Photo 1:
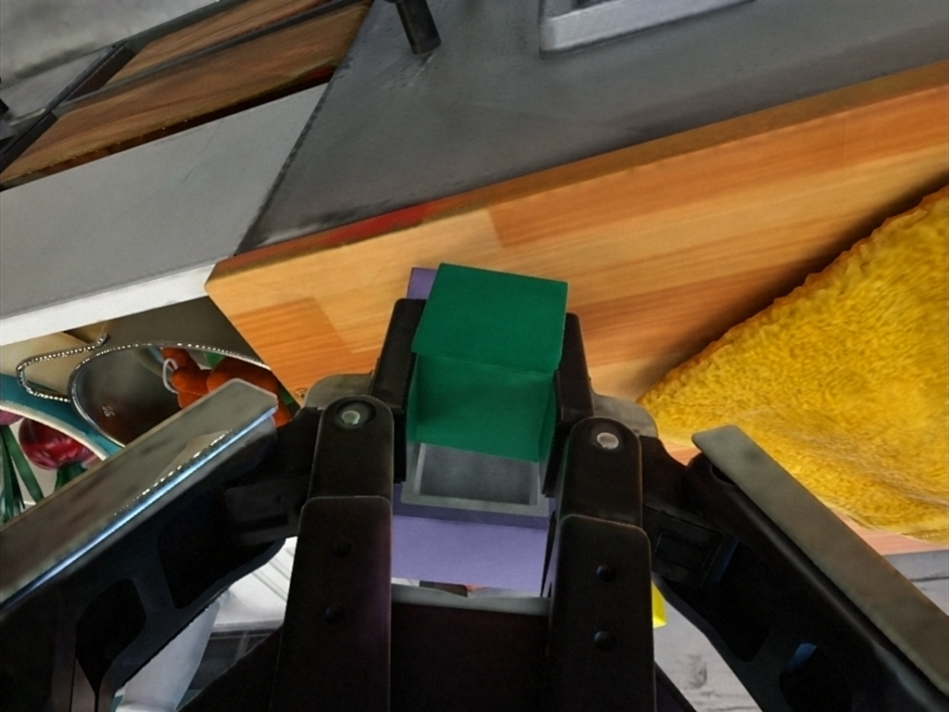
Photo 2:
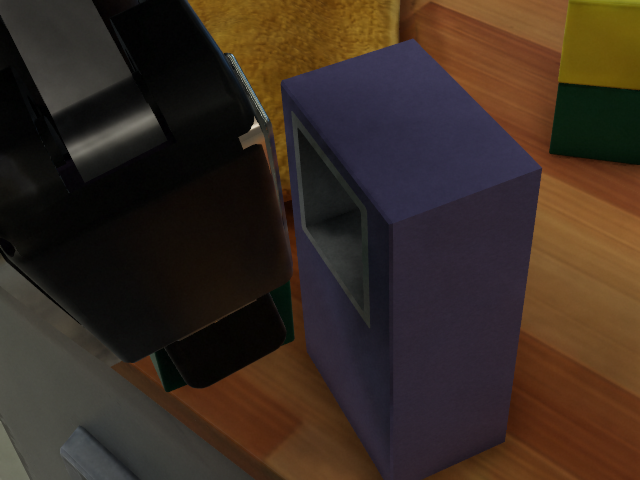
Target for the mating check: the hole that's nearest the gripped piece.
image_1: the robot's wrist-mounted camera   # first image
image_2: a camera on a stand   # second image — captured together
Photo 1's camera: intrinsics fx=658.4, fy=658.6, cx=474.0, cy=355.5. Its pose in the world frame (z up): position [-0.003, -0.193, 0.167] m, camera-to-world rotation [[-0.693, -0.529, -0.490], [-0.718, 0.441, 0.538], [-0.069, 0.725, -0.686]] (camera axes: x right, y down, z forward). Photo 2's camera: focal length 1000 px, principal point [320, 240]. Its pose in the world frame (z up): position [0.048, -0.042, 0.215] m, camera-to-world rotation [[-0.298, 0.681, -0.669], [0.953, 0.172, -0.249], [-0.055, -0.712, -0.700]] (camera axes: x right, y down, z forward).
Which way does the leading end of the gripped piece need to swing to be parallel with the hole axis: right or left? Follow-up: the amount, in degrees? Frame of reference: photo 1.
0°

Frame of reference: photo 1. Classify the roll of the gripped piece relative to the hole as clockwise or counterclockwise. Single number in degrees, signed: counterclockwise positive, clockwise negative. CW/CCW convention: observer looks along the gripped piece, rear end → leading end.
-6

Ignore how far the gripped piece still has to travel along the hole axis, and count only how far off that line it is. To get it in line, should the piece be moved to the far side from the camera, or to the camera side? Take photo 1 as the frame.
To the camera side, 1.8 mm.

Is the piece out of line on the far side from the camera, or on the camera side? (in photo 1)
On the far side from the camera, 1.8 mm.
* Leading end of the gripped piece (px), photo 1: [484, 404]
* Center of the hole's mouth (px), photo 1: [479, 448]
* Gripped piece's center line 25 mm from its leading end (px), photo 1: [492, 328]
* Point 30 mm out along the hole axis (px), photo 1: [488, 369]
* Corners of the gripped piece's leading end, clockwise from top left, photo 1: [437, 352], [550, 370], [539, 465], [410, 442]
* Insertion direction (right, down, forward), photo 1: [-0.06, 0.68, 0.73]
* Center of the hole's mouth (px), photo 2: [330, 219]
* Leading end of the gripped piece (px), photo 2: [263, 250]
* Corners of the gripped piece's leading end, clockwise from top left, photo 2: [230, 156], [289, 255], [296, 341], [242, 246]
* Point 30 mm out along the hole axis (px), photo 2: [198, 268]
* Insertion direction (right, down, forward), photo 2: [0.90, -0.33, 0.27]
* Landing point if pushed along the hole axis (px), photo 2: [331, 225]
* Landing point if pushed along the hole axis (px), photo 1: [480, 443]
